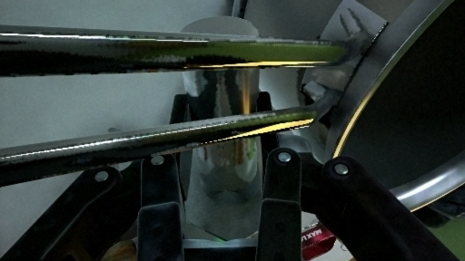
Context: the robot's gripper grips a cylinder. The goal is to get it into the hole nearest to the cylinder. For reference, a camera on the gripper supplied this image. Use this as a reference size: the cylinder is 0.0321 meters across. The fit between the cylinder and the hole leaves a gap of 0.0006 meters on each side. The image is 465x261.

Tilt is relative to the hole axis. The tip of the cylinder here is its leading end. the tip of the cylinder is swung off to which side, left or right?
right
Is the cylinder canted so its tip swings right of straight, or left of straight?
Right
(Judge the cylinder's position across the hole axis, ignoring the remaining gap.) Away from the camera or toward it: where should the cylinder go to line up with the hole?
Toward it
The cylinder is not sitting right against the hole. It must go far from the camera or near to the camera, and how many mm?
Near to the camera, by 3.8 mm.
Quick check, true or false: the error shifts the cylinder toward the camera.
False
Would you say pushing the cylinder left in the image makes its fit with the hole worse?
Yes
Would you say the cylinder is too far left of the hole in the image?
Yes
